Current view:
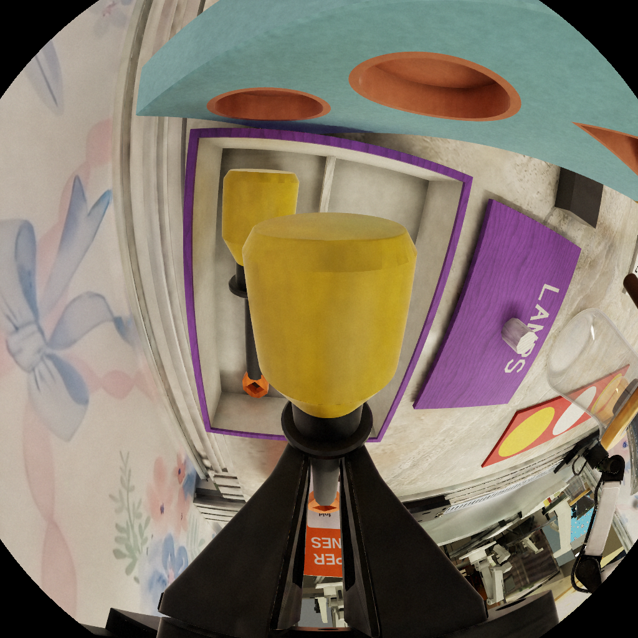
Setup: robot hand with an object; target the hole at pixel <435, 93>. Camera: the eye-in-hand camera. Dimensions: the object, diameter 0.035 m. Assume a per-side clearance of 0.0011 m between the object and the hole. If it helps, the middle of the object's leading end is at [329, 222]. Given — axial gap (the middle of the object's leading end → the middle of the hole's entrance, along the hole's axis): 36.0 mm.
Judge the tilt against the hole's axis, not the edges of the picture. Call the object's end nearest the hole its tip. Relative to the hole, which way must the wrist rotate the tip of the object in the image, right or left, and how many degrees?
Right, 4 degrees
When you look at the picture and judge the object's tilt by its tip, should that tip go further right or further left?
The tip should go further right.
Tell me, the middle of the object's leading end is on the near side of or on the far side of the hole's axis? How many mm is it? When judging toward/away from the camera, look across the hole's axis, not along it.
Near side, 15.9 mm
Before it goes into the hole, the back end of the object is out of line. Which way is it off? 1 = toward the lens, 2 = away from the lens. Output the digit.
2
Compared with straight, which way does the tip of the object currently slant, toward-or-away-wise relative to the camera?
Toward the camera
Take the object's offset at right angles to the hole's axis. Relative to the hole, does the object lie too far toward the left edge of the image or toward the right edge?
It lies too far toward the left edge.
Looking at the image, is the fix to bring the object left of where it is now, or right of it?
The fix is to bring it right.
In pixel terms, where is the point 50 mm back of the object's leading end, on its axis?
[327, 400]
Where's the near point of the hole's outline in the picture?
[450, 61]
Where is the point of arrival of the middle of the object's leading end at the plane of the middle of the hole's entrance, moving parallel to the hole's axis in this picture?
[343, 55]
